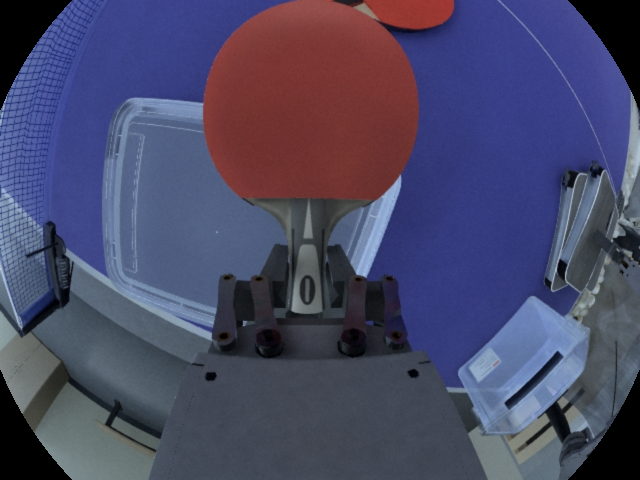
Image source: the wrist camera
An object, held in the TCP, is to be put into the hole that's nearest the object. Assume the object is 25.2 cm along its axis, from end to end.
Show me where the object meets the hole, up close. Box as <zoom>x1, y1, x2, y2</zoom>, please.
<zoom>190, 180, 380, 370</zoom>
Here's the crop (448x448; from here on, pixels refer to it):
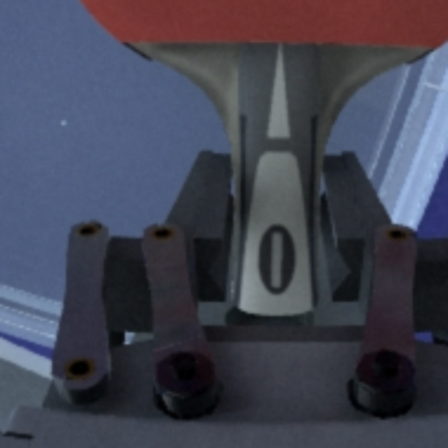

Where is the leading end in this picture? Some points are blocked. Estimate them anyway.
[275, 296]

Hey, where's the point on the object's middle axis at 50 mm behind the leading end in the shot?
[277, 183]

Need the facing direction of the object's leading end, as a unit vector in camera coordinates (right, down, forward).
[-0.04, 0.92, 0.40]

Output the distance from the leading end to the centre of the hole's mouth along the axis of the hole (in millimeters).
11.9 mm

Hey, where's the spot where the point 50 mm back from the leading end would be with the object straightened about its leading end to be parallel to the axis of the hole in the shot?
[276, 179]

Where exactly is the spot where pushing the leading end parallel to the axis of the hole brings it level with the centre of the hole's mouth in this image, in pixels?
[275, 320]

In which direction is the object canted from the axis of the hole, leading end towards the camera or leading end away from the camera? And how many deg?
away, 4 degrees

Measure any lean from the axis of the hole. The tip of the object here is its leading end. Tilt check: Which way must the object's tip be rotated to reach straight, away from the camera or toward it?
The tip must be rotated 4° toward the camera.

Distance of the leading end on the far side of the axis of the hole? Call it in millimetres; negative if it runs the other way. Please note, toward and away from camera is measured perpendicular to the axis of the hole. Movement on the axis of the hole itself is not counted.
-1.6

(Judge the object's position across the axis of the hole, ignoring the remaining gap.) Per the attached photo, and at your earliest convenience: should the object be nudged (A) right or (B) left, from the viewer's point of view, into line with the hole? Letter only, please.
B
